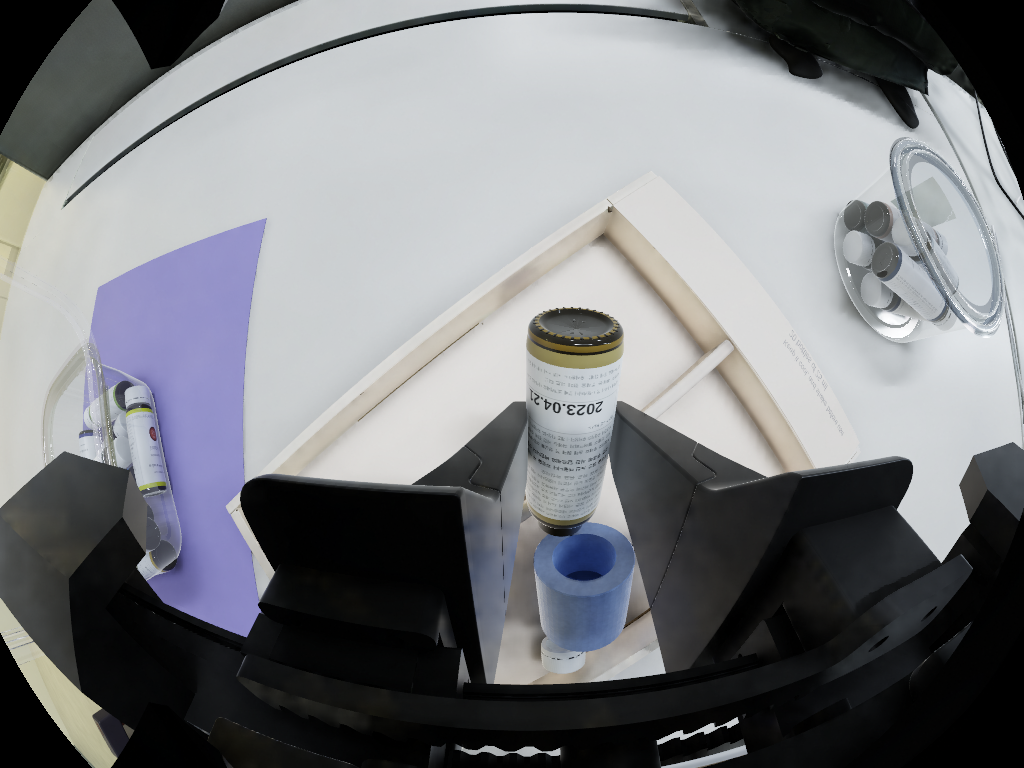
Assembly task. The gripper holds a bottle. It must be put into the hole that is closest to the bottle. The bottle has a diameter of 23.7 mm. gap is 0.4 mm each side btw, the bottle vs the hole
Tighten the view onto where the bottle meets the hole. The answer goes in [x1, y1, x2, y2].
[280, 290, 700, 710]
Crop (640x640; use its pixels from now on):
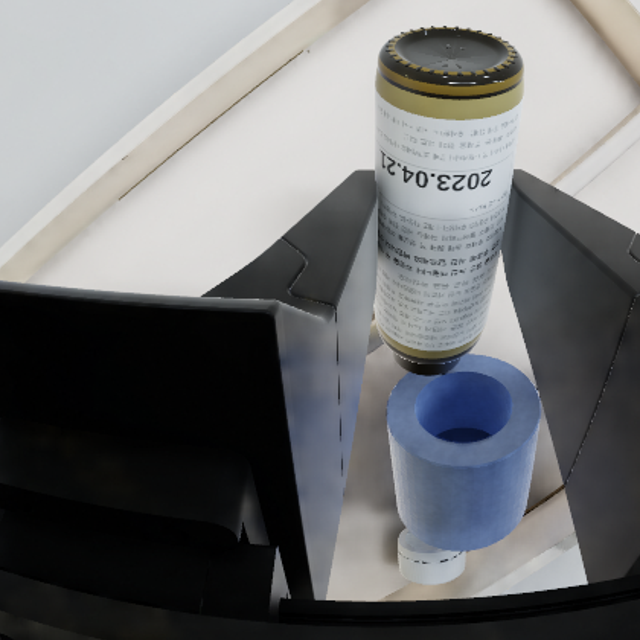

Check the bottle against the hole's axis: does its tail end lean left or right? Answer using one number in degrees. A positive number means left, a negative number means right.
-6

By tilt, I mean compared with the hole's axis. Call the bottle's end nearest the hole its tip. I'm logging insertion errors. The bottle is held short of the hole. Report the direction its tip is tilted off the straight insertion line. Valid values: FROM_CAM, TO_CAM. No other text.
FROM_CAM

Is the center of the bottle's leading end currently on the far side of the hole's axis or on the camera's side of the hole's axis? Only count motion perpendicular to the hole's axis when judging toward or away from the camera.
Camera's side

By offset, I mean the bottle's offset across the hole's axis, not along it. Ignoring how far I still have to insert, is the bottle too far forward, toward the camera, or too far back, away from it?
It's too far forward.

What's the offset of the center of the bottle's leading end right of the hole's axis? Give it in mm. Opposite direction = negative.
-8.3
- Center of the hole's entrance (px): (463, 405)
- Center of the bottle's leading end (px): (427, 347)
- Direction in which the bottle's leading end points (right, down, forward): [0.02, 0.86, 0.52]
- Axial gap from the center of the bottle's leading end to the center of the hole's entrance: 24.4 mm
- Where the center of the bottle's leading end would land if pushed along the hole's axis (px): (430, 417)
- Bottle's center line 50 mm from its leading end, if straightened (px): (413, 140)
